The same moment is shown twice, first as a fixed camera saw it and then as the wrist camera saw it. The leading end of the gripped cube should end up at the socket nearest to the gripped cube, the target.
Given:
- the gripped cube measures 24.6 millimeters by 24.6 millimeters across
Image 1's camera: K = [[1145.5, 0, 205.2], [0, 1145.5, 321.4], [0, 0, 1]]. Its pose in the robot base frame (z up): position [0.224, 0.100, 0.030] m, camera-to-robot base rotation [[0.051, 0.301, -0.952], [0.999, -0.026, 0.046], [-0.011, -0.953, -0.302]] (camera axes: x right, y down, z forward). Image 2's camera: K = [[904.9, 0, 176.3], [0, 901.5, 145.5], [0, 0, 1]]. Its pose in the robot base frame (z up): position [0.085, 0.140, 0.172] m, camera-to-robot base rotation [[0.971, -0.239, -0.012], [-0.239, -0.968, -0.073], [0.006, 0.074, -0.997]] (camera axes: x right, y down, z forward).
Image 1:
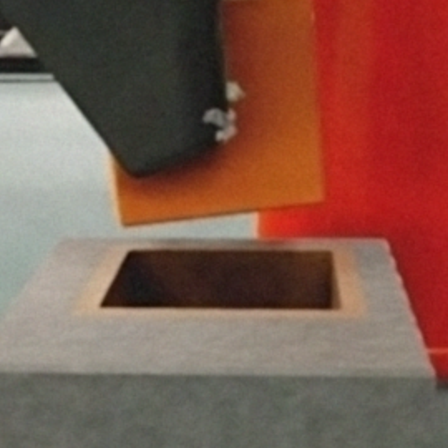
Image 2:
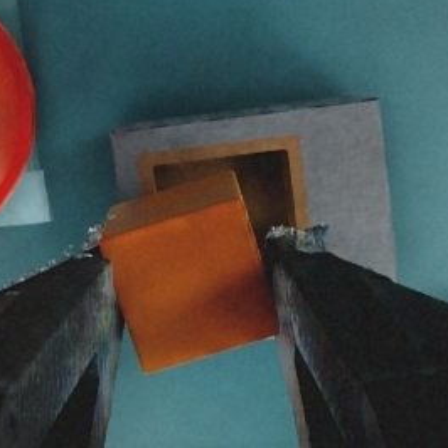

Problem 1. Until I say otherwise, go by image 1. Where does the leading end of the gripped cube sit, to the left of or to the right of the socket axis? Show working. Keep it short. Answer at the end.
Leading end at [212, 200], socket at [225, 276]
Gap along the axis ≈ 7.9 mm
Pushed straight in, it lands at [212, 260]
Its miss has a component of 12.2 px to the left
Scale that way ≈ 7.92 px/mm
Offset = 12.2 / 7.92 = 1.5 mm
Answer: Left
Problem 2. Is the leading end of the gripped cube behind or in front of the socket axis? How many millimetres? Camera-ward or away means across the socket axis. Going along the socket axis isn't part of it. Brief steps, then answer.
Leading end at [212, 200], socket at [225, 276]
Gap along the axis ≈ 7.9 mm
Pushed straight in, it lands at [212, 260]
Its miss has a component of 16.3 px away from the viewer
Scale that way ≈ 2.04 px/mm
Offset = 16.3 / 2.04 = 8.0 mm
Answer: 8.0 mm behind
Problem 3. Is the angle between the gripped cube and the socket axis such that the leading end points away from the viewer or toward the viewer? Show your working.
If it were straight, the gripped cube would be seen about 78° from end-on
It's seen about 80° from end-on
Its back end leans 80 - 78 = 2° away from the viewer, so its leading end points toward the viewer
Answer: Toward
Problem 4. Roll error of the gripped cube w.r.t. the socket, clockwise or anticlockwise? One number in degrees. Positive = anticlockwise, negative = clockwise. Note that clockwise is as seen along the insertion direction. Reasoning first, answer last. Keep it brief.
Across its leading end, its midline runs from [116, 212] to [306, 189]
Matched to the socket, that would run from [116, 209] to [308, 192]
So it's rolled about 10° anticlockwise
Answer: 10
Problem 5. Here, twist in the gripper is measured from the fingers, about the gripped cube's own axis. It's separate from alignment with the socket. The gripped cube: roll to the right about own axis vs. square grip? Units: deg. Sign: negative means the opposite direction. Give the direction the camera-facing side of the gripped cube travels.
15
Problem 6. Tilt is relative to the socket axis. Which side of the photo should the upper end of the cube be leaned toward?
The right.
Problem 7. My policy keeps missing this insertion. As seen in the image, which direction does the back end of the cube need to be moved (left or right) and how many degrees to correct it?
Right, 5 degrees
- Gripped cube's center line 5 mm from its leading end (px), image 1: [208, 161]
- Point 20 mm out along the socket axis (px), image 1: [224, 112]
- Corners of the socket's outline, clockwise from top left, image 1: [128, 249], [332, 250], [343, 310], [96, 308]
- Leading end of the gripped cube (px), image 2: [190, 247]
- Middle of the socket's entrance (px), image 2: [227, 225]
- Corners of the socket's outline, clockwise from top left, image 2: [150, 166], [287, 148], [303, 283], [167, 300]
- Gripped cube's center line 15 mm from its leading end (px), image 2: [190, 270]
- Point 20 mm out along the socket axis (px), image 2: [234, 243]
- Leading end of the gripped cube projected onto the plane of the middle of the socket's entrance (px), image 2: [189, 239]
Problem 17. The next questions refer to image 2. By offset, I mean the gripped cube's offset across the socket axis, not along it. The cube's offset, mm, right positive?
-7.6 mm
